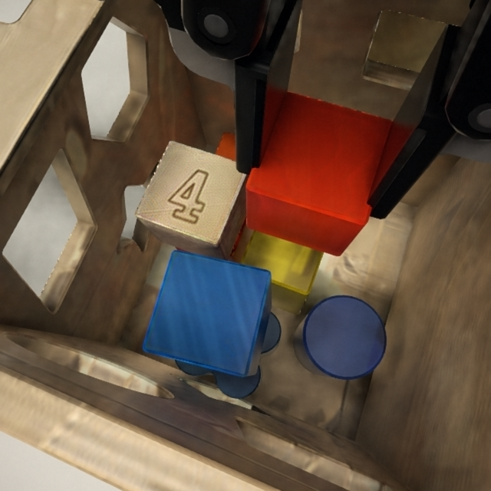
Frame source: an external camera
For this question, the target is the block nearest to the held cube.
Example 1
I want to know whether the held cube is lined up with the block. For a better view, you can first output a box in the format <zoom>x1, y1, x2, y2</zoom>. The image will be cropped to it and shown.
<zoom>180, 130, 440, 390</zoom>
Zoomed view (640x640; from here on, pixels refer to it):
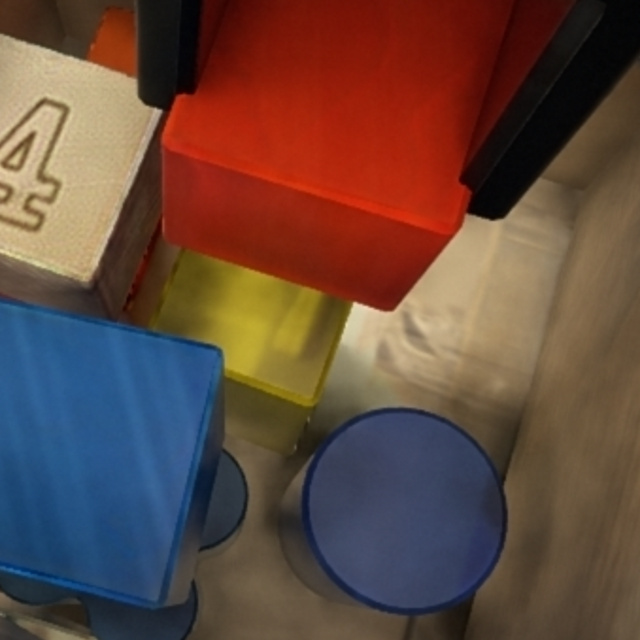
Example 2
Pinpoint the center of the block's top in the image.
(259, 291)
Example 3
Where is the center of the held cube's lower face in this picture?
(309, 173)
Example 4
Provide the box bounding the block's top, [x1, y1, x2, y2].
[139, 181, 377, 409]
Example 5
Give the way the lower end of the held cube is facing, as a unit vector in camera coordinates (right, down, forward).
[0.01, 0.30, 0.96]
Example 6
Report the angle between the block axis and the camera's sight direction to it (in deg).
17
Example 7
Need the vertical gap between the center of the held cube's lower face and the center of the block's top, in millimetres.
34.7
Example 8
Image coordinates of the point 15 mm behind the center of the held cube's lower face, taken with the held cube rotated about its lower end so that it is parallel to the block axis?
(321, 115)
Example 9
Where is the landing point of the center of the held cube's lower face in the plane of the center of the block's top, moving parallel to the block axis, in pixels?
(291, 264)
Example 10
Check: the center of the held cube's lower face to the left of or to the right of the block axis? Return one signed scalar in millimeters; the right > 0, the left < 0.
4.3
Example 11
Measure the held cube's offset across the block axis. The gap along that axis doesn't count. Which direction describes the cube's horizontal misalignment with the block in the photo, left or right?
Right
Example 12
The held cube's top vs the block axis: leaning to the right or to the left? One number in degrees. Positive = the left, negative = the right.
-3
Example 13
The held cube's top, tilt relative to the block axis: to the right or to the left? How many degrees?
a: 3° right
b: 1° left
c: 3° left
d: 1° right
a
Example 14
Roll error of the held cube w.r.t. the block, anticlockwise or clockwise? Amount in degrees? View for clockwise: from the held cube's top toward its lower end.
3° anticlockwise
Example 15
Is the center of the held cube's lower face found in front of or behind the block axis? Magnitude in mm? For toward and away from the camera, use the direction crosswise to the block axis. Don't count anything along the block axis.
5.1 mm behind
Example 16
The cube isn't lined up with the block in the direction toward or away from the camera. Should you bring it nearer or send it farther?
Nearer
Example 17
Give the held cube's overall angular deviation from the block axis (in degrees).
3
